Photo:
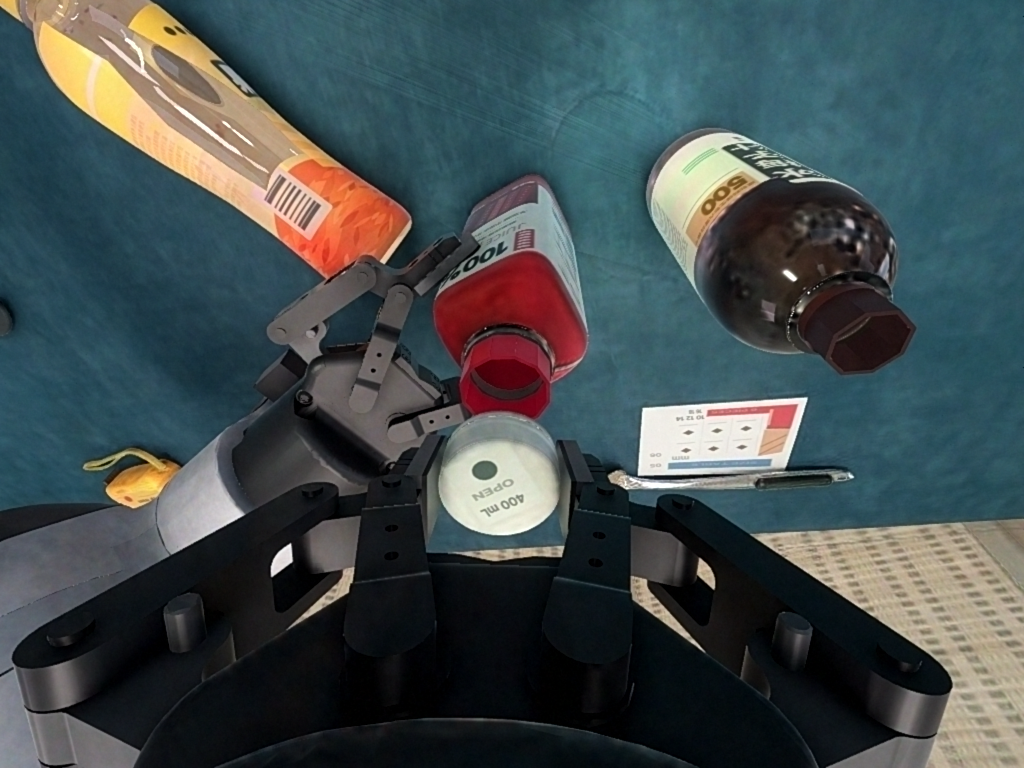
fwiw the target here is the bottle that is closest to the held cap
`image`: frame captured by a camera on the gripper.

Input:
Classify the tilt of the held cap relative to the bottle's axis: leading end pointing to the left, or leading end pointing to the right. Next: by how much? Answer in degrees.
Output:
1° left
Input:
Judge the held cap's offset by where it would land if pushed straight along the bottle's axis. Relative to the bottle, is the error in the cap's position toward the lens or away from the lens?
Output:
Away from the lens
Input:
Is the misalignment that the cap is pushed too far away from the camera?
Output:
Yes
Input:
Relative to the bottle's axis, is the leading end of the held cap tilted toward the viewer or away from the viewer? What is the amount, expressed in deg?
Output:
12° away
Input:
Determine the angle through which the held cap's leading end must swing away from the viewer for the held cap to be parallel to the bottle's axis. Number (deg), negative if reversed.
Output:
-12
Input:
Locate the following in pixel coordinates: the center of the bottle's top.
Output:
[505, 393]
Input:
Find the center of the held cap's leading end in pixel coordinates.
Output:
[500, 458]
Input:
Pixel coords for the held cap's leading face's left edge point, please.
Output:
[445, 454]
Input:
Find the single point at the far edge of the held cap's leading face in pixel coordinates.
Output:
[497, 502]
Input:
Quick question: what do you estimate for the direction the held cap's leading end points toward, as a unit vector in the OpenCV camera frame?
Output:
[0.01, -0.44, 0.90]
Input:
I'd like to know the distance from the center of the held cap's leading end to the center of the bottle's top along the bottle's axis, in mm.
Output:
20
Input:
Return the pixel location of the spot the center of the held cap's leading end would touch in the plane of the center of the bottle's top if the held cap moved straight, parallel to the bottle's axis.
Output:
[504, 421]
